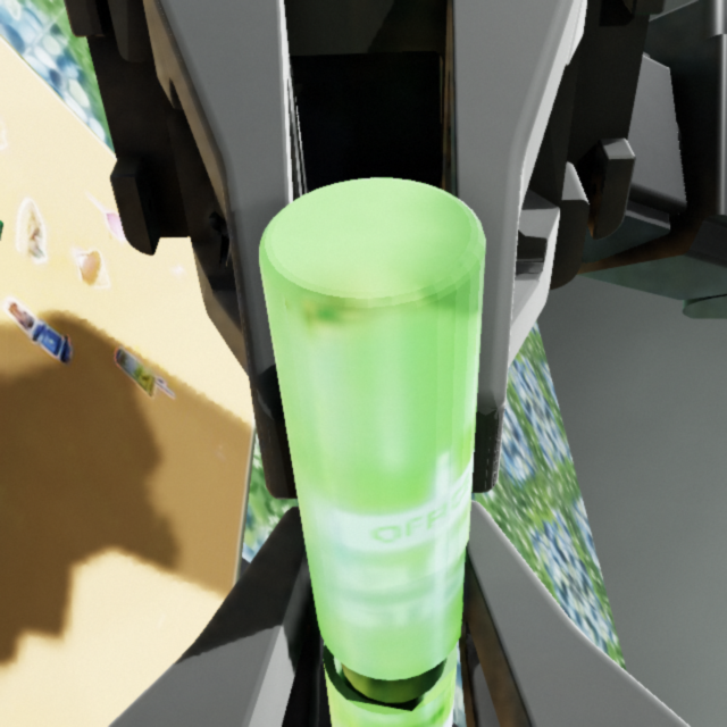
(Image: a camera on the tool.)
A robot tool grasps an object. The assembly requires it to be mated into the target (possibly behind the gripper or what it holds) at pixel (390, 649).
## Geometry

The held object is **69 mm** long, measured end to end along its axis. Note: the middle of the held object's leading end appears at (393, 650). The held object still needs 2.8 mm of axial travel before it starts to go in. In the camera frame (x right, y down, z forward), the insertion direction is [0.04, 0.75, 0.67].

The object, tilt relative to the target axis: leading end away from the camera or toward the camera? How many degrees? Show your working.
If it were straight, the object would be seen about 30° from end-on
It's seen about 29° from end-on
Its tail end leans 30 - 29 = 1° toward the camera, so its leading end points away from the camera
Answer: away, 1 degree
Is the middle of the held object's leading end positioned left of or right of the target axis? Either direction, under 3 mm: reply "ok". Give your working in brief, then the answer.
Leading end at (393, 650), target at (390, 649)
Gap along the axis ≈ 2.8 mm
Pushed straight in, it lands at (393, 661)
Its miss has a component of 3.0 px right
Scale that way ≈ 7.15 px/mm
Offset = 3.0 / 7.15 = 0.4 mm
Answer: ok
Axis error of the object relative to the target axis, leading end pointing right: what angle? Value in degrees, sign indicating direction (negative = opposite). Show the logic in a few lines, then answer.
Leading end at (393, 650)
50 mm back along its center line: (379, 391)
If it were straight, that would be at (387, 384)
The difference has a component of 7.6 px left
At about 10.25 px/mm, that's 7.6 / 10.25 = 0.7 mm
Its tail end leans asin(0.7 / 50) = 1° that way, so its leading end points right
Answer: +1
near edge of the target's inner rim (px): (391, 704)
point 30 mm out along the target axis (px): (386, 515)
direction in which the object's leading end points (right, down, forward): [0.05, 0.73, 0.68]
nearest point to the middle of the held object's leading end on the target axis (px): (389, 638)
